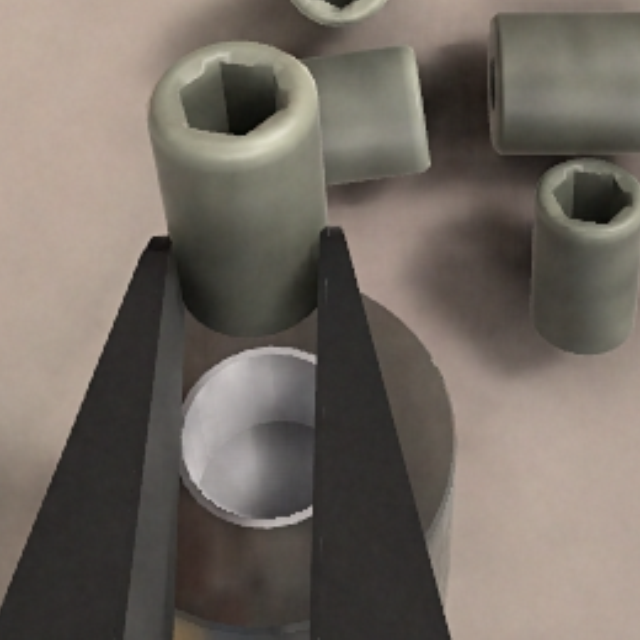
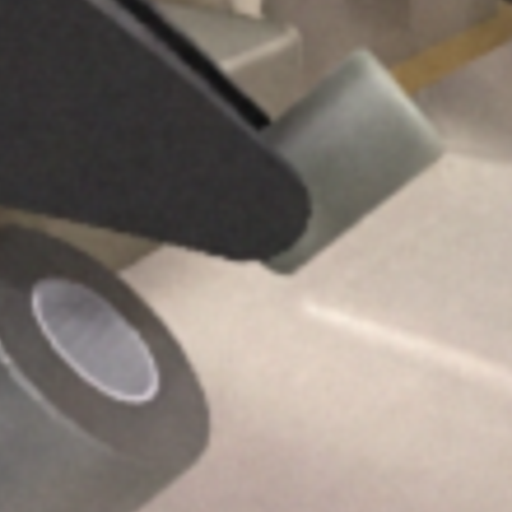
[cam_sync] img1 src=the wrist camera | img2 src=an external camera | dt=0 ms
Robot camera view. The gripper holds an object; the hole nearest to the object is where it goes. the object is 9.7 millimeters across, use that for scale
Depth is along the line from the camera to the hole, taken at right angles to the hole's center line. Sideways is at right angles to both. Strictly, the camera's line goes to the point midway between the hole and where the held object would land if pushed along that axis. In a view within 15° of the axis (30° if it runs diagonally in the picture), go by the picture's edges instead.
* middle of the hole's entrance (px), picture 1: (268, 432)
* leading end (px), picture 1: (256, 280)
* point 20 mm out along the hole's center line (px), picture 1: (247, 271)
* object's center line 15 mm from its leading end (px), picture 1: (233, 112)
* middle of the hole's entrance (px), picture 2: (97, 337)
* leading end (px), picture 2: (244, 230)
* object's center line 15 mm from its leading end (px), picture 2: (391, 109)
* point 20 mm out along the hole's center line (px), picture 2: (262, 172)
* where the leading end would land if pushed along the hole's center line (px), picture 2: (118, 352)
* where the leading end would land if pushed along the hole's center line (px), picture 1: (271, 401)
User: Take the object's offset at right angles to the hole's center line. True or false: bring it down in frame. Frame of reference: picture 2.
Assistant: False
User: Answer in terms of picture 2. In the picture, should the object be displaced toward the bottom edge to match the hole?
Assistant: No
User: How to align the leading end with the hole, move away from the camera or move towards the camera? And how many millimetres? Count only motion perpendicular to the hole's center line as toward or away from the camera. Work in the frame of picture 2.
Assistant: towards, 1.0 mm
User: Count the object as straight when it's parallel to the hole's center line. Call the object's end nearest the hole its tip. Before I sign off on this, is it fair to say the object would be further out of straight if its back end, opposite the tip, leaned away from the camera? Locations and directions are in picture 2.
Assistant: Yes
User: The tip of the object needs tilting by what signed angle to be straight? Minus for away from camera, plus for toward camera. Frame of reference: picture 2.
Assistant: -3°
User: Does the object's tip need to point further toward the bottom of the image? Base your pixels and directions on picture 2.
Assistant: Yes
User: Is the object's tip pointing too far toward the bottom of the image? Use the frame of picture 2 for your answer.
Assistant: No
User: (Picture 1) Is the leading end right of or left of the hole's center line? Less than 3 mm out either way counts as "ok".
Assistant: ok
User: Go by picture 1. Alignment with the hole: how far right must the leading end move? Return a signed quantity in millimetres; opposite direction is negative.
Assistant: -0.5
